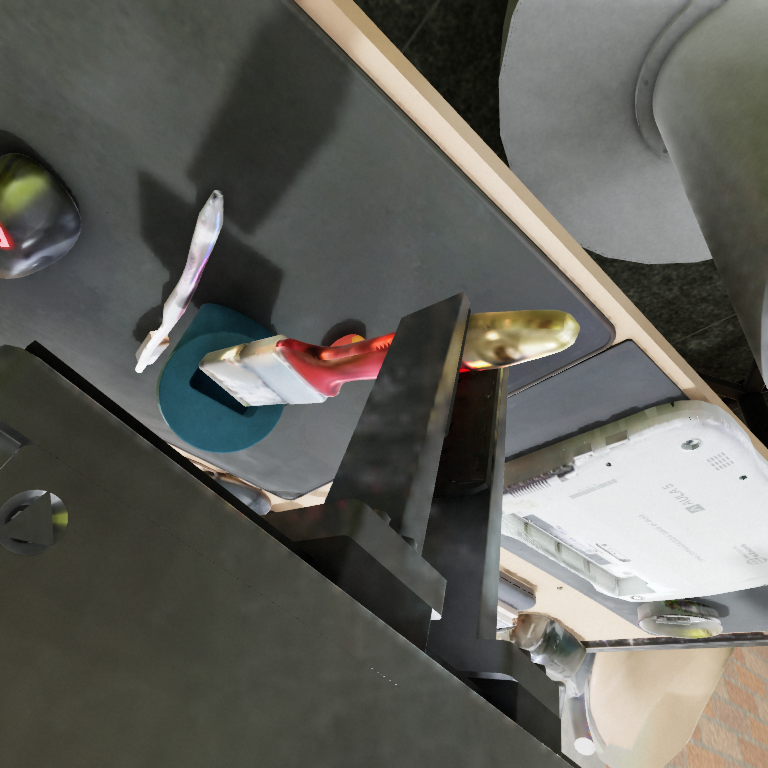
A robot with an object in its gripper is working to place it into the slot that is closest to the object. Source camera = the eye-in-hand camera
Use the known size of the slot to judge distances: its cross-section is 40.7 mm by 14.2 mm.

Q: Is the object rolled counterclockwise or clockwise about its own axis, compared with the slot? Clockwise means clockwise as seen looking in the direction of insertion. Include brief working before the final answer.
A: Across its leading end, its midline runs from (201, 359) to (249, 400)
Matched to the slot, that would run from (198, 363) to (251, 396)
So it's rolled about 8° clockwise
Answer: Clockwise
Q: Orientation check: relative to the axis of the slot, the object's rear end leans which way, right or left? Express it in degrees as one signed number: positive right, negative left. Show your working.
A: Leading end at (225, 380)
50 mm back along its center line: (274, 372)
If it were straight, that would be at (243, 379)
The difference has a component of 32.0 px right
At about 2.11 px/mm, that's 32.0 / 2.11 = 15.2 mm
Its rear end leans asin(15.2 / 50) = 18° that way, so its leading end points left
Answer: +18
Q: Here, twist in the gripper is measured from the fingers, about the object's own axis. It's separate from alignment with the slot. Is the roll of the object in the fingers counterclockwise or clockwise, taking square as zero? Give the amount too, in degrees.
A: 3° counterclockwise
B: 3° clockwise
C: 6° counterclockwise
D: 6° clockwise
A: A
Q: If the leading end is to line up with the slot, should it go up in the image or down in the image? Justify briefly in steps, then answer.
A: Leading end at (225, 380), slot at (226, 392)
Gap along the axis ≈ 7.1 mm
Pushed straight in, it lands at (223, 380)
Its miss has a component of 11.5 px up in the image
Scale that way ≈ 1.75 px/mm
Offset = 11.5 / 1.75 = 6.6 mm
Answer: Down
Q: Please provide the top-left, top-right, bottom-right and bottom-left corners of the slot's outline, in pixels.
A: (200, 363), (263, 399), (250, 420), (186, 384)
